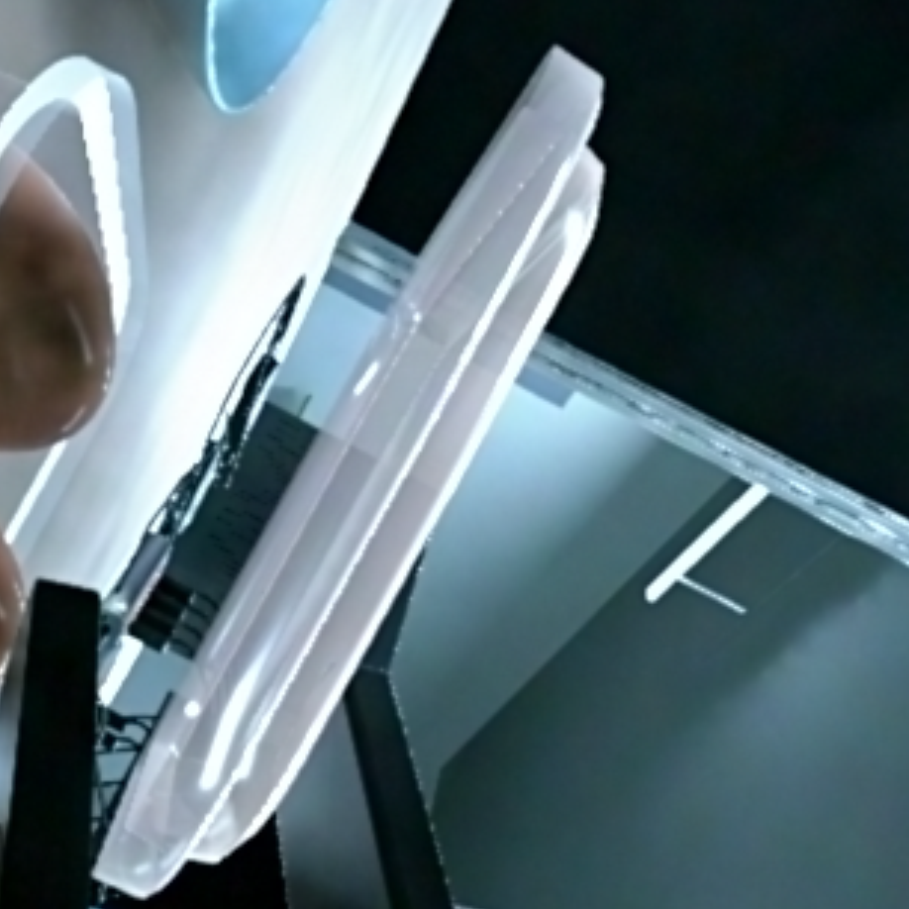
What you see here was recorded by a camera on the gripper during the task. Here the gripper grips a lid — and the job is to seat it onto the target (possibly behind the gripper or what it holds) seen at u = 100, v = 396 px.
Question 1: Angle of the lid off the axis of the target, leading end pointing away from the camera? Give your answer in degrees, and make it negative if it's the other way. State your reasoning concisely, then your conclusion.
If it were straight, the lid would be seen about 91° from end-on
It's seen about 92° from end-on
Its back end leans 92 - 91 = 1° farther from the camera, so its leading end points closer to the camera
So: -1
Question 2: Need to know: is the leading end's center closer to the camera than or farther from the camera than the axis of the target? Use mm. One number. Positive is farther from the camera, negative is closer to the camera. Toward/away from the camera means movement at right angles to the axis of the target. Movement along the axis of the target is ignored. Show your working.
Leading end at (290, 498), target at (100, 396)
Gap along the axis ≈ 30.9 mm
Pushed straight on, it lands at (96, 396)
Its miss has a component of 2.9 px closer to the camera
Scale that way ≈ 1.46 px/mm
Offset = 2.9 / 1.46 = 2.0 mm
So: -2.0
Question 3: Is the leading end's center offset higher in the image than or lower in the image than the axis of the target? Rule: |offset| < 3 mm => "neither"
neither
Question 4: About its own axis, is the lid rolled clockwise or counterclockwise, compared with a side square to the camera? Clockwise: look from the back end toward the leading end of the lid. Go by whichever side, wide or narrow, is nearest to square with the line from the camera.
clockwise
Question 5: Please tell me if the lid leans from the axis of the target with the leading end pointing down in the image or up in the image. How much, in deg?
1° up
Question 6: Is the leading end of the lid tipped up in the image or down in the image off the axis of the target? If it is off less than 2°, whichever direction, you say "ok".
ok
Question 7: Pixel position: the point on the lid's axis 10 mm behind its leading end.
(351, 532)
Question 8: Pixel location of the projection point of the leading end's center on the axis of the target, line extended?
(291, 496)
